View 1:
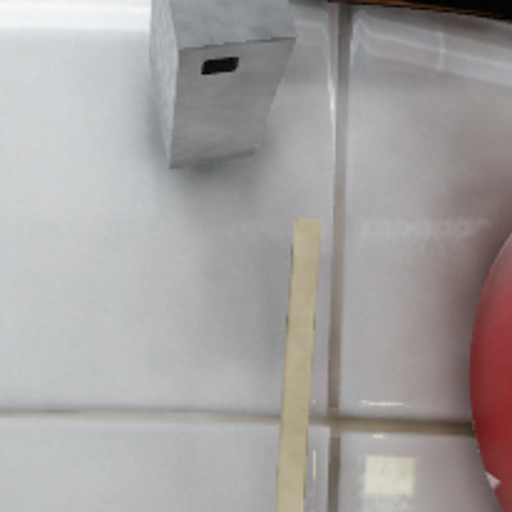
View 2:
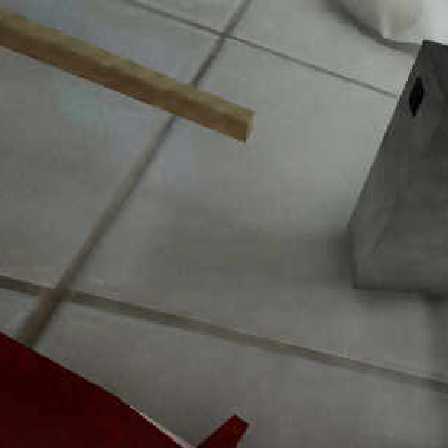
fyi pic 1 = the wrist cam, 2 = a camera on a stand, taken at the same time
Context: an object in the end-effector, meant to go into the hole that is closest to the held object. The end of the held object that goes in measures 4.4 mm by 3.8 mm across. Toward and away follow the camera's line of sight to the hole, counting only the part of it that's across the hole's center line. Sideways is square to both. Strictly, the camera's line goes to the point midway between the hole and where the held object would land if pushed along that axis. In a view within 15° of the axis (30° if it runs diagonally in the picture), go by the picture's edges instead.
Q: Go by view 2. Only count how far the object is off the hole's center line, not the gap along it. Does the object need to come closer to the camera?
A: No.
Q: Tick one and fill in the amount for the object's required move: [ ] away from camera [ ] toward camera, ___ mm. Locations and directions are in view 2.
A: Away from camera, 5 mm
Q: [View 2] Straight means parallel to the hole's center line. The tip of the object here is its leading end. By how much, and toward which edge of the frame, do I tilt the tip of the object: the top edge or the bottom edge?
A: 12° toward the top edge
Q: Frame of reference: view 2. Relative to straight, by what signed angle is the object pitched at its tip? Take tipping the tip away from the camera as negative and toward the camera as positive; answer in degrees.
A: +12°
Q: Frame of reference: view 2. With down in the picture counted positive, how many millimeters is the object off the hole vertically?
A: 10 mm
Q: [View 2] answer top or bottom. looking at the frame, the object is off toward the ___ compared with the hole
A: bottom
